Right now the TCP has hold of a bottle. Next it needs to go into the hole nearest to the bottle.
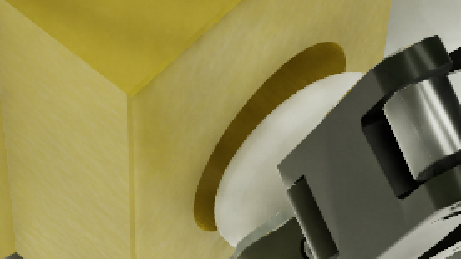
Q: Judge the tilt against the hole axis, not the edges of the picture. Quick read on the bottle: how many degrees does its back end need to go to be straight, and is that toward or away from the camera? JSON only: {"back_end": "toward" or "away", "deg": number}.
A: {"back_end": "away", "deg": 9.3}

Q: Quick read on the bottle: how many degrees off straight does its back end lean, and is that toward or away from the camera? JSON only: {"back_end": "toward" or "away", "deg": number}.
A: {"back_end": "toward", "deg": 9.3}

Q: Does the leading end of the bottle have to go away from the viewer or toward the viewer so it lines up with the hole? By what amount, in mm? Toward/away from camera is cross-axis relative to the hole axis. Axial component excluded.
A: toward, 0.6 mm

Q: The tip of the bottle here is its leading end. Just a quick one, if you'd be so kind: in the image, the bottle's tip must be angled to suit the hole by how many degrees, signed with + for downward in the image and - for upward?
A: +7.0°

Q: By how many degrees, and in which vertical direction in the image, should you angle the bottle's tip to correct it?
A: 7.0° down

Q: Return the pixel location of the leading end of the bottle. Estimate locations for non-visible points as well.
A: [300, 157]

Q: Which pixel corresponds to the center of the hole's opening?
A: [271, 137]

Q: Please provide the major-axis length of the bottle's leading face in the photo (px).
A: 221 px

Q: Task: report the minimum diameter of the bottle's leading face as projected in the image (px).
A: 104 px

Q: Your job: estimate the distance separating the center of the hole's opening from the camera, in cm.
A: 49.1 cm

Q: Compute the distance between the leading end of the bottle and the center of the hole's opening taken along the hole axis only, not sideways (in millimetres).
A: 7.2 mm

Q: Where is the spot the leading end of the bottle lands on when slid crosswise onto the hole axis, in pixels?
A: [298, 157]

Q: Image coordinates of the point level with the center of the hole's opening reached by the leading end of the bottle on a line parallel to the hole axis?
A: [272, 136]
